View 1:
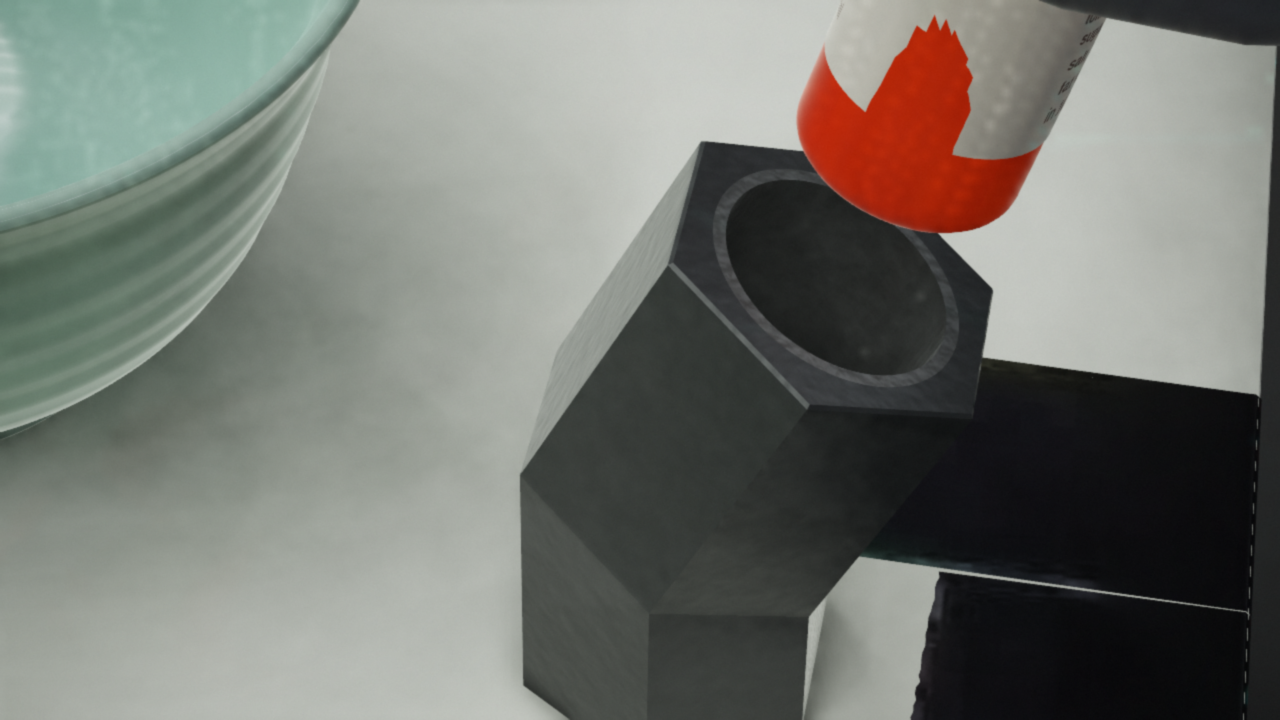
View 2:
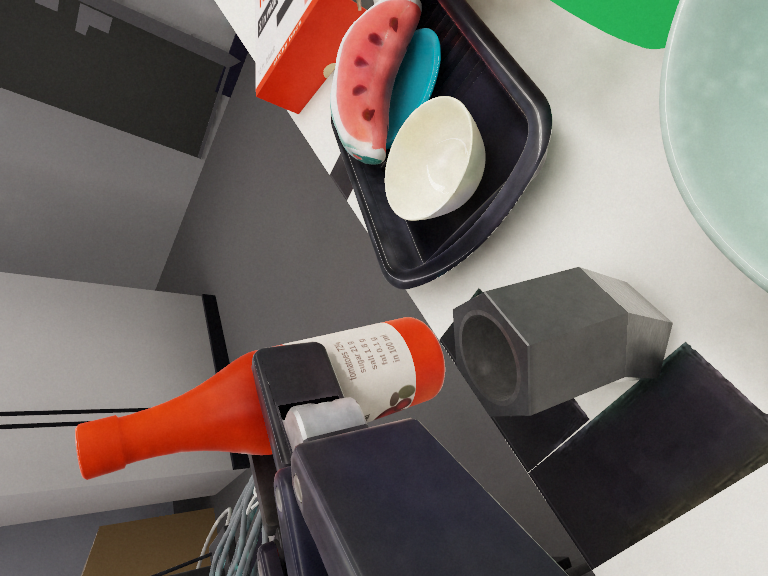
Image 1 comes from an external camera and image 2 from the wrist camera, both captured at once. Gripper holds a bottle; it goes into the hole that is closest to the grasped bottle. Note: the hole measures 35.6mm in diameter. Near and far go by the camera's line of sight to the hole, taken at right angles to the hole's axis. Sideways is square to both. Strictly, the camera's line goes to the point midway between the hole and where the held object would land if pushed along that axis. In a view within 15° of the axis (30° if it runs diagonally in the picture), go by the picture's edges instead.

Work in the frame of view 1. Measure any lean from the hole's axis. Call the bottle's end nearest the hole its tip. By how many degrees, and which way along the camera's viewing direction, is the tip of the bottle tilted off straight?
1.8° toward the camera
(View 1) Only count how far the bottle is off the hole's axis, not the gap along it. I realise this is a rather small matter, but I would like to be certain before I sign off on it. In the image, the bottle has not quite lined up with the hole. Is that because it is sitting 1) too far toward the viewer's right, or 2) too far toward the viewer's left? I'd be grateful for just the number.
2
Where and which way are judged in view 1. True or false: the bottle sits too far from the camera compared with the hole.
False
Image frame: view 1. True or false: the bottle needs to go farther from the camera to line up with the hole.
True
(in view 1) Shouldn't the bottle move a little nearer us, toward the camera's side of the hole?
No
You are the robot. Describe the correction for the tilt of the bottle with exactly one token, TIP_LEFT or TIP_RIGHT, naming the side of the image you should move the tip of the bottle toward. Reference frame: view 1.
TIP_LEFT
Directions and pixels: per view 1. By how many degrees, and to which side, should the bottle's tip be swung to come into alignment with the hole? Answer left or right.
10.3 degrees, left
